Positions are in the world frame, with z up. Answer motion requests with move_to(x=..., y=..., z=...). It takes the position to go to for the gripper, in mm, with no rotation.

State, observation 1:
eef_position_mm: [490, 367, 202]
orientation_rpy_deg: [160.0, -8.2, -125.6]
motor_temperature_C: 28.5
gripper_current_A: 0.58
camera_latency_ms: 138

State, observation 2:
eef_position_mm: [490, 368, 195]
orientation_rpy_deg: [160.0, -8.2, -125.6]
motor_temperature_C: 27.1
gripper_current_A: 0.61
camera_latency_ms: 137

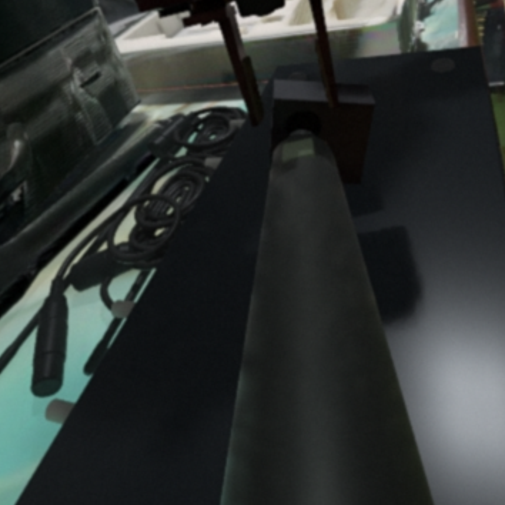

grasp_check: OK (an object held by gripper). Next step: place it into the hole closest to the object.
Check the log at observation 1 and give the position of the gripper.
[490, 367, 202]

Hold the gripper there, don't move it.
move_to(x=490, y=368, z=195)
